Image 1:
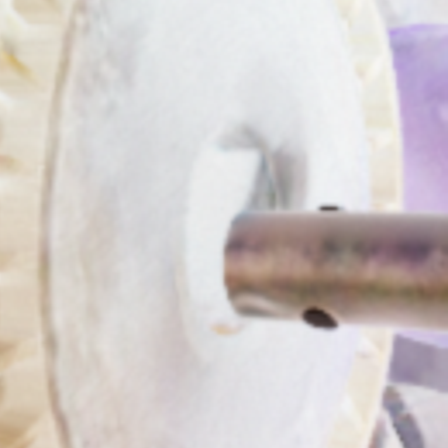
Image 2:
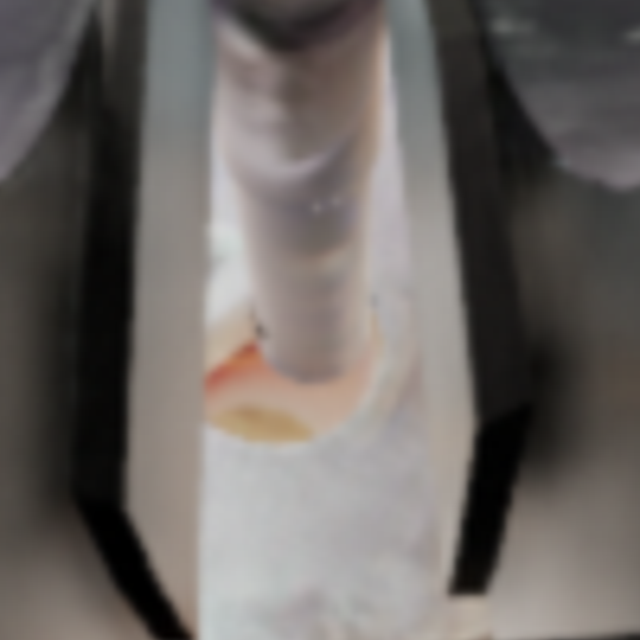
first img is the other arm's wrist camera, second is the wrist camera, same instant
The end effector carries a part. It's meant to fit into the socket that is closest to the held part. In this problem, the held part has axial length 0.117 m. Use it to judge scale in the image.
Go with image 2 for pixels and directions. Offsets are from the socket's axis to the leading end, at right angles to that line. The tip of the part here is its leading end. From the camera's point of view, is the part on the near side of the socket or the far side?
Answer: The far side.
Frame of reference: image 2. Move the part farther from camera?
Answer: No
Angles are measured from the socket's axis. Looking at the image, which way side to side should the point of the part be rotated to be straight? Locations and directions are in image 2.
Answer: Left
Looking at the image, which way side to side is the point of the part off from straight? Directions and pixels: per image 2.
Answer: Right
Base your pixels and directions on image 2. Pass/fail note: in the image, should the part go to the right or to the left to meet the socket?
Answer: To the left
